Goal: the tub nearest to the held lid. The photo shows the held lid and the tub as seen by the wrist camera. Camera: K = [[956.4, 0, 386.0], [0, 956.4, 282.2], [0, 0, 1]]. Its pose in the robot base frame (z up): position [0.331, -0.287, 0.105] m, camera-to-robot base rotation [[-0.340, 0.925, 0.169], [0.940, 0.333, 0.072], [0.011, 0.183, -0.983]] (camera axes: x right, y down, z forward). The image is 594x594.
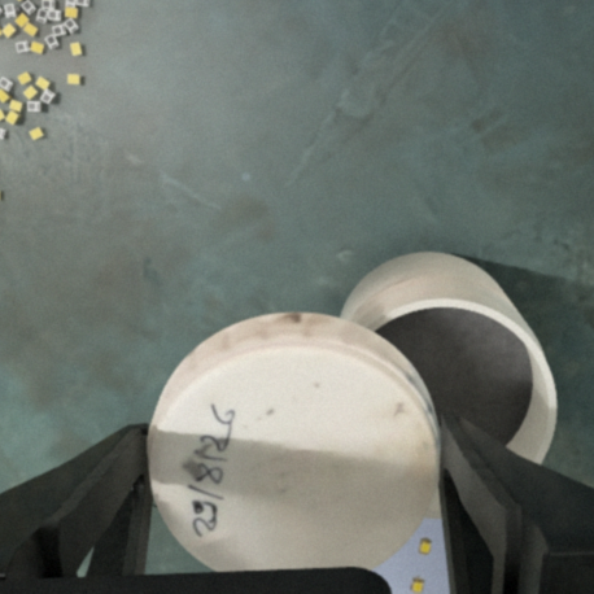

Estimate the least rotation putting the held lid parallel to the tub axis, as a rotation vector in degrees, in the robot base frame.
[7, -10, 0]
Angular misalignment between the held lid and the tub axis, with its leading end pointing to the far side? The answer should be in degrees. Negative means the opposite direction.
-12
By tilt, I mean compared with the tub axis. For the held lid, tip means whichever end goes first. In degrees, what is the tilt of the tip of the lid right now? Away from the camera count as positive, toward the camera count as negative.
-12°
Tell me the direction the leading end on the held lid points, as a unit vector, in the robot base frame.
[-0.18, -0.13, -0.98]
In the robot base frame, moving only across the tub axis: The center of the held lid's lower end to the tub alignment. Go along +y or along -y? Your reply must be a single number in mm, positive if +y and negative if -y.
29.9
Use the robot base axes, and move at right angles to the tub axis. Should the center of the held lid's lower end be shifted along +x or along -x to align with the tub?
-x
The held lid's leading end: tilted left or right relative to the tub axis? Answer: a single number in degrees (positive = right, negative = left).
-4
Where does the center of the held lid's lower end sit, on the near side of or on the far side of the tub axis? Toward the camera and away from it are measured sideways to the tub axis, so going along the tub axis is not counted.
Far side
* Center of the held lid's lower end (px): [296, 437]
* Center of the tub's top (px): [442, 411]
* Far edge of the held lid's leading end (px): [296, 551]
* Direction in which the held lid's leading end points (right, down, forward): [-0.07, -0.39, 0.92]
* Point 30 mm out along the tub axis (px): [452, 458]
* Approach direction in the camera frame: [-0.01, -0.18, 0.98]
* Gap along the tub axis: 7.9 mm
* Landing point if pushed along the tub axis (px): [299, 425]
